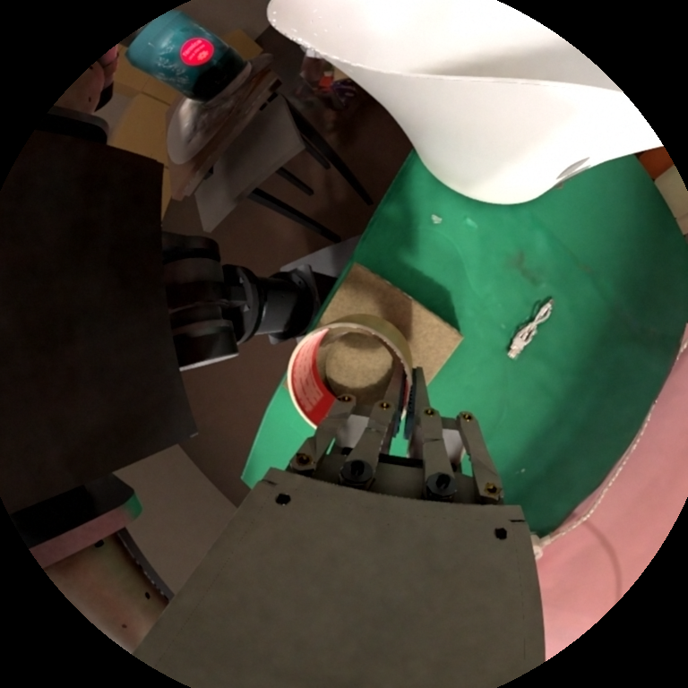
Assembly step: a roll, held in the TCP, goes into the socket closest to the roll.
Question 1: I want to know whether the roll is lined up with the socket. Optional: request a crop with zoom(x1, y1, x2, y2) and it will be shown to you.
zoom(230, 260, 470, 500)
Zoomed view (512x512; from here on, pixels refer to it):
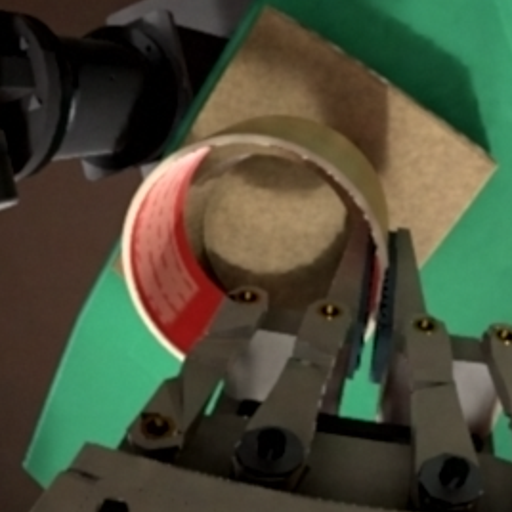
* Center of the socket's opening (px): (260, 251)
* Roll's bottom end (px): (279, 223)
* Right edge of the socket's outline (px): (357, 260)
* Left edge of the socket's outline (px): (175, 242)
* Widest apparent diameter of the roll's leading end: 214 px
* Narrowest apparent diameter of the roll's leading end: 201 px
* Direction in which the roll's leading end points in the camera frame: [0.25, -0.22, 0.94]
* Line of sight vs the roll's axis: 21 degrees
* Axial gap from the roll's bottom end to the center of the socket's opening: 24 mm
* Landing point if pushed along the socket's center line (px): (298, 212)
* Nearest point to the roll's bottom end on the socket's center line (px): (238, 265)

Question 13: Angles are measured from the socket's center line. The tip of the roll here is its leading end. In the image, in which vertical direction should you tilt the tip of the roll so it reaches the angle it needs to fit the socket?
Down

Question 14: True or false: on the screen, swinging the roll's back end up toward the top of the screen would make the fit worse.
False

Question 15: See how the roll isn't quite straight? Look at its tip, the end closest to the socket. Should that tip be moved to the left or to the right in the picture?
Right

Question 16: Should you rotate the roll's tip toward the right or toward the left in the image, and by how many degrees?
Toward the right, 8°

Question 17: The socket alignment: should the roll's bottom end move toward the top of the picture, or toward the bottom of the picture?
Down
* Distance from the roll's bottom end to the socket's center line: 25 mm
